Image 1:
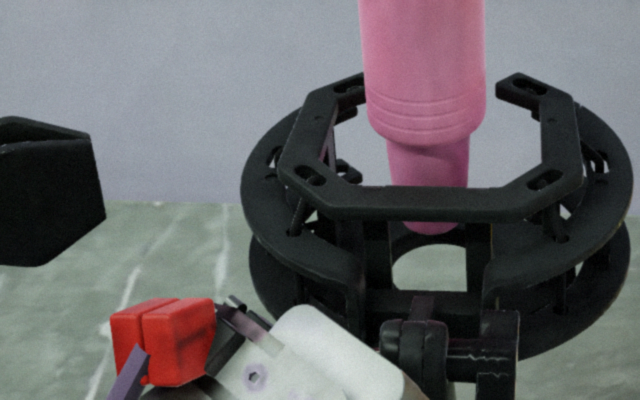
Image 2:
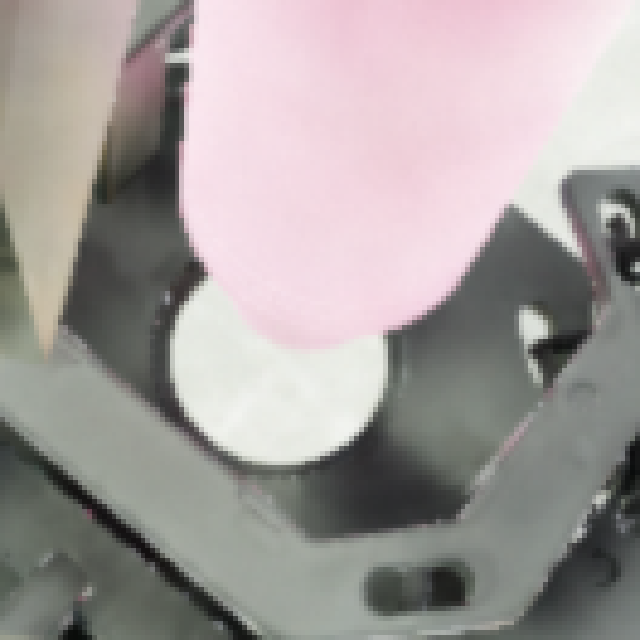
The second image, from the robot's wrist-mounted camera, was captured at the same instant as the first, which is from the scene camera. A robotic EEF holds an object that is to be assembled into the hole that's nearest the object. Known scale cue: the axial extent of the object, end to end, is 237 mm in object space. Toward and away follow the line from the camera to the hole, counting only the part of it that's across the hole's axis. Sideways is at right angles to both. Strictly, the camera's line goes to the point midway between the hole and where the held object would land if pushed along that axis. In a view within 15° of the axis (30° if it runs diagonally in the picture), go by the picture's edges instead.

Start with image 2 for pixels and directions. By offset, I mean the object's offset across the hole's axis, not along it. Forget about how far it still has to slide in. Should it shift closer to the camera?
Yes
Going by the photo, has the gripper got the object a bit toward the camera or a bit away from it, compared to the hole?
A bit away from the camera, 5.1 mm.
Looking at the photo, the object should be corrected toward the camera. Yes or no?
Yes
